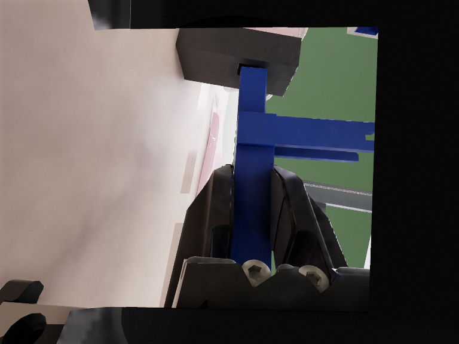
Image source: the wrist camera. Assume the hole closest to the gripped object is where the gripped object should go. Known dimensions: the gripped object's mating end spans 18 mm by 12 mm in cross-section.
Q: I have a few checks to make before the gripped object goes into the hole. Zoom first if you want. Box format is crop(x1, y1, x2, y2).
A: crop(190, 40, 320, 170)
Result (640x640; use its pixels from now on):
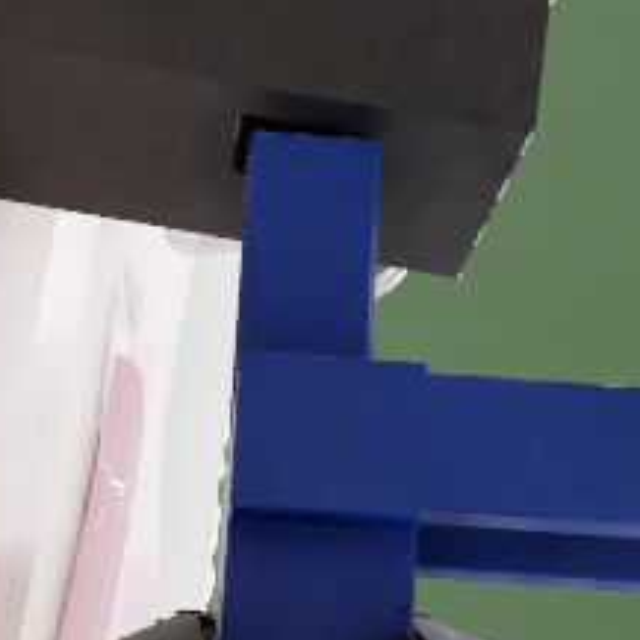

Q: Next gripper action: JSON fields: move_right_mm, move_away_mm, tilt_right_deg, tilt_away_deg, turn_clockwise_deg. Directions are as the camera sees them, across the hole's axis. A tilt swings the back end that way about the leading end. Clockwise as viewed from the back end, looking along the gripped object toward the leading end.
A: {"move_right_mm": -1.8, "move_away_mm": 4.1, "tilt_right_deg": -6, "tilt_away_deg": 1, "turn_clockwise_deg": 2}

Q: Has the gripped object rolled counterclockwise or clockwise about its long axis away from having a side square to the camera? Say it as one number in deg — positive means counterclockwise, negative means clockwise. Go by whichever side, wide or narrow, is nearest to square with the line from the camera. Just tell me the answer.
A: -4.5
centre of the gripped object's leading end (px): (311, 159)
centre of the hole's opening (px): (299, 154)
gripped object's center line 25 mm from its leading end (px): (303, 318)
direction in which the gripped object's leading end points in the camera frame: [0.07, -0.97, 0.23]
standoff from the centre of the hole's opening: 3.5 mm
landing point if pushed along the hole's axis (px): (315, 137)
